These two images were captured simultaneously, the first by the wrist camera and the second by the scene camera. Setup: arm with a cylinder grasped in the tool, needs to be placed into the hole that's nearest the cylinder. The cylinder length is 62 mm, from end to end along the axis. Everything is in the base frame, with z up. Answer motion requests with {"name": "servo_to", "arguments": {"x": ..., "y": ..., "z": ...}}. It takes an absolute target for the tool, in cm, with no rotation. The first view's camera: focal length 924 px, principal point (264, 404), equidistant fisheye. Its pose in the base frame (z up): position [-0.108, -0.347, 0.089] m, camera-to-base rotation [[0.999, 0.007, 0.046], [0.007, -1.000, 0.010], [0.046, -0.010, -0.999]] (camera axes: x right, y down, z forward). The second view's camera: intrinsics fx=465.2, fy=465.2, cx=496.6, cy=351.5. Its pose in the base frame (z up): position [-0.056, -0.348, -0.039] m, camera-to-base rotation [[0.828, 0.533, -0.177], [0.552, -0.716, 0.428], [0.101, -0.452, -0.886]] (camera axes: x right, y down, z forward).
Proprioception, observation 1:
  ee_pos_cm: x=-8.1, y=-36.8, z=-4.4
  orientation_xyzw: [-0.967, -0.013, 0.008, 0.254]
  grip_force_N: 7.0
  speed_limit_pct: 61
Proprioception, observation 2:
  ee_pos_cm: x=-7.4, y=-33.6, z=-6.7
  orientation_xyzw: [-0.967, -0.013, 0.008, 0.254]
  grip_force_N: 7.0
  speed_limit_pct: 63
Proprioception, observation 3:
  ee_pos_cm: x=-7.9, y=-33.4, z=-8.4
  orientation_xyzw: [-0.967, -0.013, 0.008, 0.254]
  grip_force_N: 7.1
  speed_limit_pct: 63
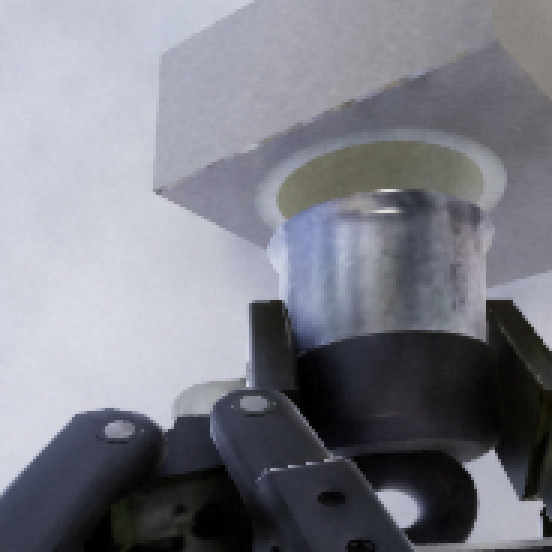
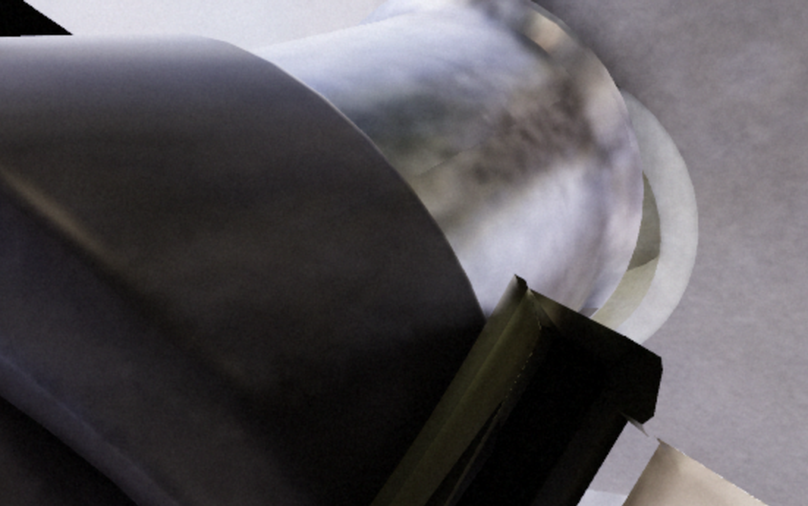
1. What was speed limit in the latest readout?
63%
